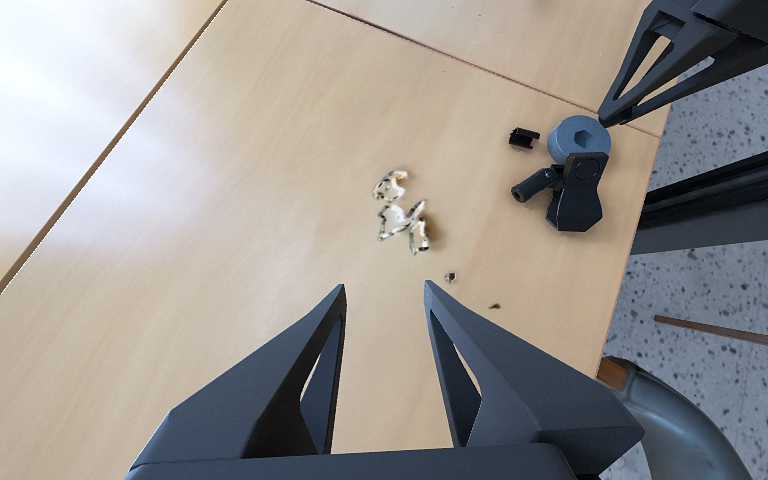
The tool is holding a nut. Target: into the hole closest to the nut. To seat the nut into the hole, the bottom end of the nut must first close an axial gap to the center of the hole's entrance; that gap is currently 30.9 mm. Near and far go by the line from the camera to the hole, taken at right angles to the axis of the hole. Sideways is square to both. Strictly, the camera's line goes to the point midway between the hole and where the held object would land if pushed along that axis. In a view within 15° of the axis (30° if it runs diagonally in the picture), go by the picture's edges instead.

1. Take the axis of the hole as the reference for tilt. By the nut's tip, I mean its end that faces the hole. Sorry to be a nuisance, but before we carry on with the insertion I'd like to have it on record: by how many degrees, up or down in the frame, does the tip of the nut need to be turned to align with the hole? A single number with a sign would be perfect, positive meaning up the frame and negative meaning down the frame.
-13.7°
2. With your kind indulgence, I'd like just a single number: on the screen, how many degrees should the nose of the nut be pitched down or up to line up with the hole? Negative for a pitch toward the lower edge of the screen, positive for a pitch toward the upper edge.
-13.7°
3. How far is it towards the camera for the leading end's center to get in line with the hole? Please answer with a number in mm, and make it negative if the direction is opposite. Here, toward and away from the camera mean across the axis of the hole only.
-3.0
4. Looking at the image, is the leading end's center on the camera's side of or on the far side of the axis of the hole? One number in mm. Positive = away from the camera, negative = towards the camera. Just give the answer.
-3.0
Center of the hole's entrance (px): (583, 138)
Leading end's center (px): (605, 118)
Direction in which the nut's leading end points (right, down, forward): [-0.18, 0.03, 0.98]
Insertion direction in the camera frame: [0.00, 0.19, 0.98]
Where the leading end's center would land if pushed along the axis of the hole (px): (579, 137)
